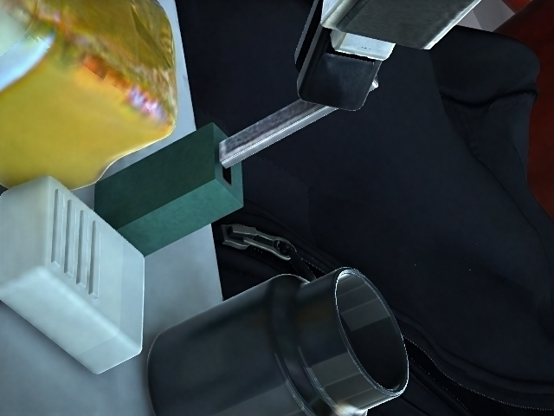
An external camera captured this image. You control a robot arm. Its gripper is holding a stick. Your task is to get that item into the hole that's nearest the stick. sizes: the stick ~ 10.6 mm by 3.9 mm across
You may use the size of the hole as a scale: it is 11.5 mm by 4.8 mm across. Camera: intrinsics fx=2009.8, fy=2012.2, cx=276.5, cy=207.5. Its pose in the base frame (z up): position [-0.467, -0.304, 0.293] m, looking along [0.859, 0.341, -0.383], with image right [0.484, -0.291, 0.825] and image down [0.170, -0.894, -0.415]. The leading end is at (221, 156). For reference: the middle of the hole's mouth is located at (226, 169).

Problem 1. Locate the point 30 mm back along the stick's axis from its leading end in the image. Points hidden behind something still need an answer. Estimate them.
(299, 114)
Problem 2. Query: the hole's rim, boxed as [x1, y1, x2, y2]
[221, 152, 231, 185]
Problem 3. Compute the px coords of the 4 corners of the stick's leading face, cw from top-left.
(217, 142), (224, 149), (225, 170), (218, 163)
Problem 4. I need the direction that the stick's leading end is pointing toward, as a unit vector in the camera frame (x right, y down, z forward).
[-0.84, 0.44, 0.33]
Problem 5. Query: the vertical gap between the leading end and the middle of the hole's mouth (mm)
1.2 mm
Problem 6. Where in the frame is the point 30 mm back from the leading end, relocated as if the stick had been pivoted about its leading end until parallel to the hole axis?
(298, 116)
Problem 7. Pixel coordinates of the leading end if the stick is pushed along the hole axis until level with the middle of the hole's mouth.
(218, 158)
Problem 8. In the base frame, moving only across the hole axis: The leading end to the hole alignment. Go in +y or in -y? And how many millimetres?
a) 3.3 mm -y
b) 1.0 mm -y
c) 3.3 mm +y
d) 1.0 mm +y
a
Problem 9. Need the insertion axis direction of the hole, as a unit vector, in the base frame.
[0.00, 0.00, -1.00]
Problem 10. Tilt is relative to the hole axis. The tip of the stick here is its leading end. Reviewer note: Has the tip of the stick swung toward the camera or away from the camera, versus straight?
The tip has swung 3° toward the camera.
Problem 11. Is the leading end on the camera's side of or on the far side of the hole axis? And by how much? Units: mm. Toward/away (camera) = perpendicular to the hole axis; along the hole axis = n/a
camera's side, 1.9 mm
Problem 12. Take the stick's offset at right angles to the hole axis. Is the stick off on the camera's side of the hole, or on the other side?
the camera's side
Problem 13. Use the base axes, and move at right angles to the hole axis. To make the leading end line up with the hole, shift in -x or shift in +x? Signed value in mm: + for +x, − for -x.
3.5
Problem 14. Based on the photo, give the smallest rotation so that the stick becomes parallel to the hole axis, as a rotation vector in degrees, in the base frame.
[2, -3, 0]
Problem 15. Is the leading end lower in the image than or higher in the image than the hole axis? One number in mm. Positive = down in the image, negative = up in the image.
-4.4
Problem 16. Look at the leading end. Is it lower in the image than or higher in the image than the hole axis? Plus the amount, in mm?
higher, 4.4 mm
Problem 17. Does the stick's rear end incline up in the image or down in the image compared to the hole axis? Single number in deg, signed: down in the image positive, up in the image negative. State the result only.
-1
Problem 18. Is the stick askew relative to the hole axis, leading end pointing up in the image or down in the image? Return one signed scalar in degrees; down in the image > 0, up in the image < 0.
1
